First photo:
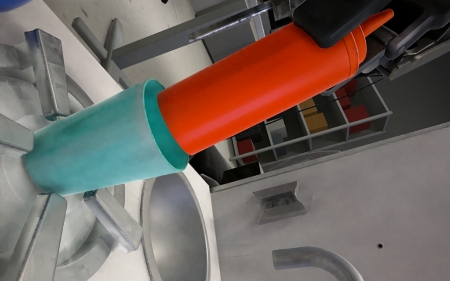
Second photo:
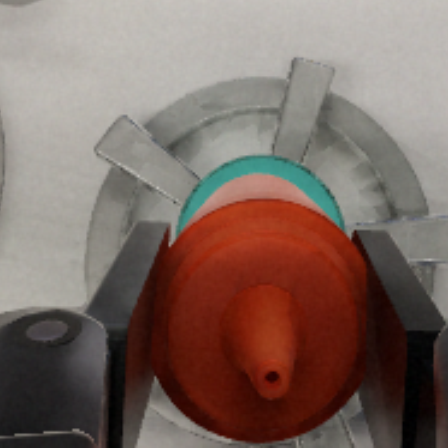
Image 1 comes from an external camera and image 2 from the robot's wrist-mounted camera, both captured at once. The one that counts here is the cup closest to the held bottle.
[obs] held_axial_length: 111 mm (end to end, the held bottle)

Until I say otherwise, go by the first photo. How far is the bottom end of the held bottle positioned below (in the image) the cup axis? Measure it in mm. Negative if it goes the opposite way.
1

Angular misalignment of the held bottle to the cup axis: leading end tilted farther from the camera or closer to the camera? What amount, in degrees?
closer, 4°

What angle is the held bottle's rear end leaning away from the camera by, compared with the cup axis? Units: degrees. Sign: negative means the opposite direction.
4

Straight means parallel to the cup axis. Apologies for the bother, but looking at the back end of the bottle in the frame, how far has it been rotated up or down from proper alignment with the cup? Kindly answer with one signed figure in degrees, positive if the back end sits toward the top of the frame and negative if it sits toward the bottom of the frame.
+9°
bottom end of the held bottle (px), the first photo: (175,124)
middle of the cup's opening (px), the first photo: (168,124)
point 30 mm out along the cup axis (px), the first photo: (226,106)
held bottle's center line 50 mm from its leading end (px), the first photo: (267,77)
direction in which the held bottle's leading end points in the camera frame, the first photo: [-0.89, 0.44, 0.11]
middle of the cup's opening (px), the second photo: (261,240)
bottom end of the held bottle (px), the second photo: (258,238)
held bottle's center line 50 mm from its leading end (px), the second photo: (259,273)
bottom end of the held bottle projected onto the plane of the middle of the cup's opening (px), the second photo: (258,238)
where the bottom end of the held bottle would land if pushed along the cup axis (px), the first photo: (169,126)

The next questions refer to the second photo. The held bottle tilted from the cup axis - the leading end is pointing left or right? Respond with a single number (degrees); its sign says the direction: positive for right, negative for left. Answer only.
-1

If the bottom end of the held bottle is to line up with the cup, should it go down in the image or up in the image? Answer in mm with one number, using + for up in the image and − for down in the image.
0

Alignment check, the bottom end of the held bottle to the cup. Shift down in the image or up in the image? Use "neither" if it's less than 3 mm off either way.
neither
